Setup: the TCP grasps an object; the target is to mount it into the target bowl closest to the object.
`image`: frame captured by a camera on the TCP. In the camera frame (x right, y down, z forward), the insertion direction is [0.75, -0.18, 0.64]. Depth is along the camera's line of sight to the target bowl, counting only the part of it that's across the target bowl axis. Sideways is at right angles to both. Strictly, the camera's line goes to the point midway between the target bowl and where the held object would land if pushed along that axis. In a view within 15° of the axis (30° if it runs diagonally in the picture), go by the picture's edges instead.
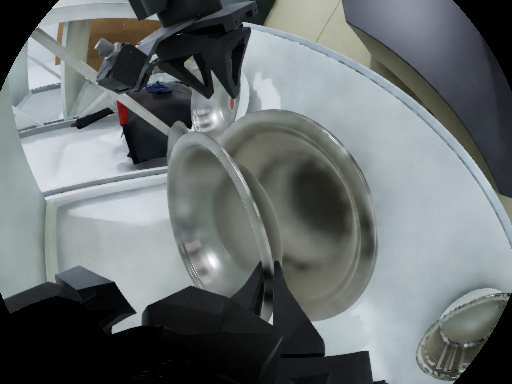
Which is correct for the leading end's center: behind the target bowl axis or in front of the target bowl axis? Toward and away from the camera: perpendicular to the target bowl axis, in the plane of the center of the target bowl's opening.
behind
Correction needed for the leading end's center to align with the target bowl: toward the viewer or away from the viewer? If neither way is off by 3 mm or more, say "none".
toward
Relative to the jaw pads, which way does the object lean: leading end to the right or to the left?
right
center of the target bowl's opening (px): (260,229)
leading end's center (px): (240,225)
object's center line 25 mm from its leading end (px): (223,231)
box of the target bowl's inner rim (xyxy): [210, 121, 363, 315]
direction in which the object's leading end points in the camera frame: [0.75, -0.17, 0.64]
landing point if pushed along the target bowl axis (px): (245,224)
